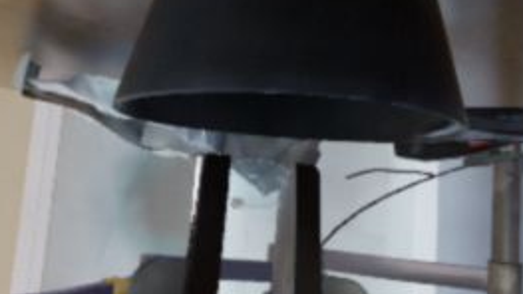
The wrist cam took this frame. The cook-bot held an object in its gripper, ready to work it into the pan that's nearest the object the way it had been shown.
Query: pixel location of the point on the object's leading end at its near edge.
(257, 155)
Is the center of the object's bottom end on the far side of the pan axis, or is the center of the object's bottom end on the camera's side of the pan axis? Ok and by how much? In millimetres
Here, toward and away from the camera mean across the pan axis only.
Hard to tell from this view: probably between 12.0 mm to the camera's side and 6.0 mm to the far side. I'd look again from closer, or from another side.
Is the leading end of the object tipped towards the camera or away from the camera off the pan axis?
Away
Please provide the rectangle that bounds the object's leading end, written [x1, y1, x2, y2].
[222, 155, 291, 187]
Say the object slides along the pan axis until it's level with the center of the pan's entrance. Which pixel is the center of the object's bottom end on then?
(261, 117)
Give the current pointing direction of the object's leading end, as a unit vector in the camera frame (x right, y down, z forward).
[0.05, -0.83, 0.55]
